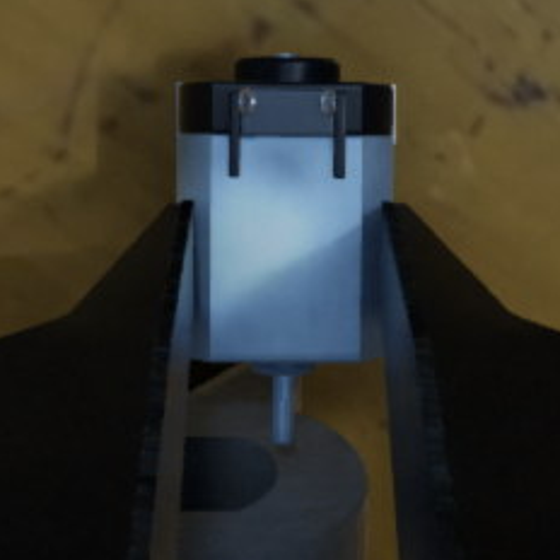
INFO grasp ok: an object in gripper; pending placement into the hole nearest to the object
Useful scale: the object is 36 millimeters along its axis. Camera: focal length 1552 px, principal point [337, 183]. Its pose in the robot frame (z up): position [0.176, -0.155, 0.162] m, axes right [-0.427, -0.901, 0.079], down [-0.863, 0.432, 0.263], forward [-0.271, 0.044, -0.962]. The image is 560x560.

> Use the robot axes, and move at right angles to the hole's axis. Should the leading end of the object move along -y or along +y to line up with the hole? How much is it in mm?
9.7 mm +y
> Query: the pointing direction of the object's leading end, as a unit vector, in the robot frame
[-0.87, 0.44, 0.24]
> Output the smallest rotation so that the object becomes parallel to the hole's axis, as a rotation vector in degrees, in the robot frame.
[-6, -12, 1]
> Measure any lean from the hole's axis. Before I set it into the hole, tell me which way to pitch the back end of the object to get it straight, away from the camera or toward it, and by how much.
Toward the camera by 13.6°
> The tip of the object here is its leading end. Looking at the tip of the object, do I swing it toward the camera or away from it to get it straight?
Away
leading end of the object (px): [283, 443]
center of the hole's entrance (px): [166, 472]
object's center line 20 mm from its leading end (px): [285, 229]
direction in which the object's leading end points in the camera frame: [-0.01, 1.00, 0.03]
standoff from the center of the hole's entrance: 3.0 mm
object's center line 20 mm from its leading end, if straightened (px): [284, 238]
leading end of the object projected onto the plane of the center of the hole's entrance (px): [282, 472]
